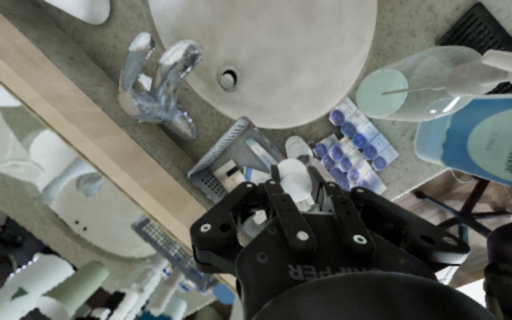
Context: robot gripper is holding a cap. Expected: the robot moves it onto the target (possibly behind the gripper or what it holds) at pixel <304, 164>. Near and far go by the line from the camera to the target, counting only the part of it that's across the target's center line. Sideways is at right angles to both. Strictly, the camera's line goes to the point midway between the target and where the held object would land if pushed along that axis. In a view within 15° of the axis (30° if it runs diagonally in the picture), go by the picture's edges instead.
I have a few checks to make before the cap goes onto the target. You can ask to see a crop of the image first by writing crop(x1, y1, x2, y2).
crop(250, 130, 350, 230)
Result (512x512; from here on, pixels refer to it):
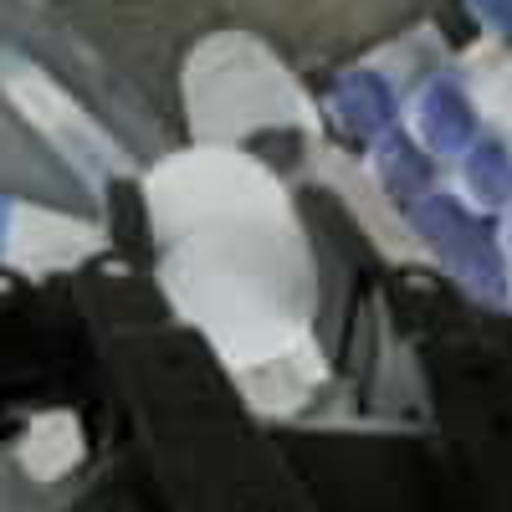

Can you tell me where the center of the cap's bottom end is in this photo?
x=206, y=215

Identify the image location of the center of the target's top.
x=277, y=177

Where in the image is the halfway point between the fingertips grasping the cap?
x=210, y=222

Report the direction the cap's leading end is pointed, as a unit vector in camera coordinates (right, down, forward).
[0.07, -0.36, 0.93]

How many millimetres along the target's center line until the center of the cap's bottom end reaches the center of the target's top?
Hard to tell from this far: roughly 17 to 38 mm. A closer look would help.

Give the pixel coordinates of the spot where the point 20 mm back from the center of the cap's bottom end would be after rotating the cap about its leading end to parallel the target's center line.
x=214, y=252
